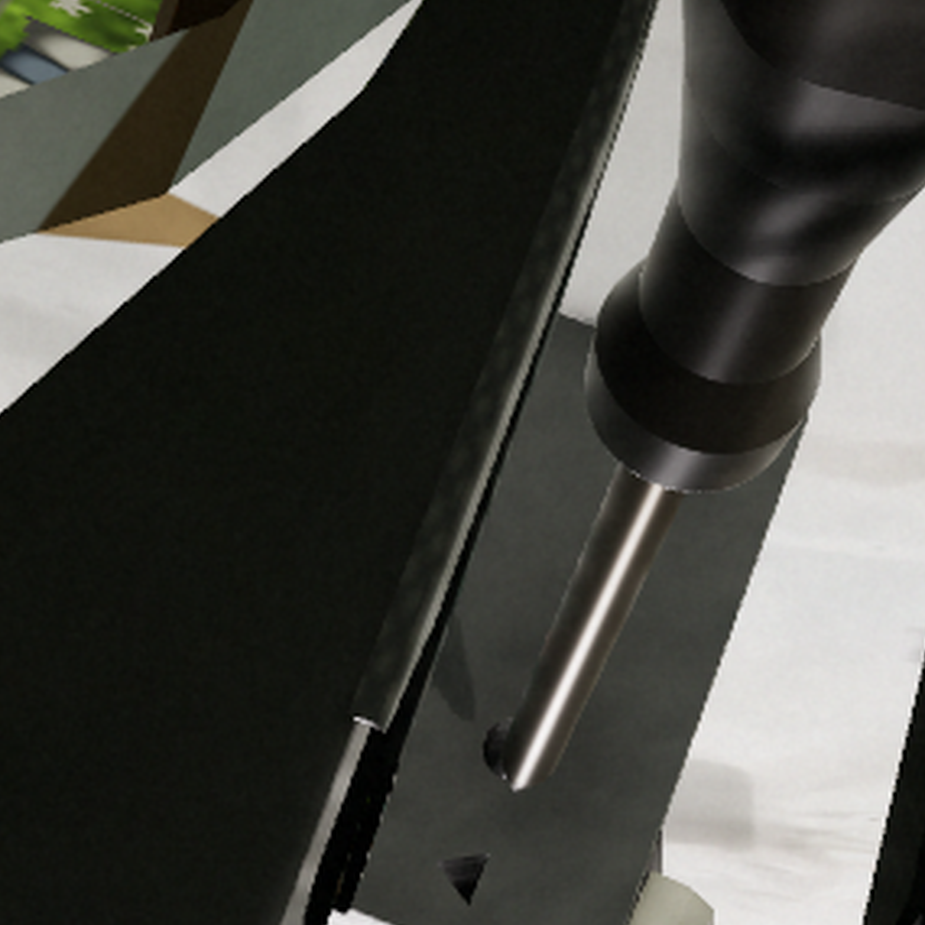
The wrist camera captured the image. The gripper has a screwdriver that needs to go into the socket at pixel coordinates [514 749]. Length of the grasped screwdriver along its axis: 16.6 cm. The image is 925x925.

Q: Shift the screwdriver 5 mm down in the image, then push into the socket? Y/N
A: No. That move goes the wrong way. Tilt the screwdriver's tail end 2.5° left and 8.7° down in the image, pivoting on its leading end. Shift the screwdriver 5 mm up in the image. Then push it straight in.

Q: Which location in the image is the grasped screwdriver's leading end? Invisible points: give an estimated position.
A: (518, 780)

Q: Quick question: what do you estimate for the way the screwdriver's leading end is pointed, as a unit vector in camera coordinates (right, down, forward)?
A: [-0.24, 0.56, 0.79]

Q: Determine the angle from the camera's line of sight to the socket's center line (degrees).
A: 12.7

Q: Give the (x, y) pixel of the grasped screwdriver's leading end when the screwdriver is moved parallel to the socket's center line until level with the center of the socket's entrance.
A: (509, 796)
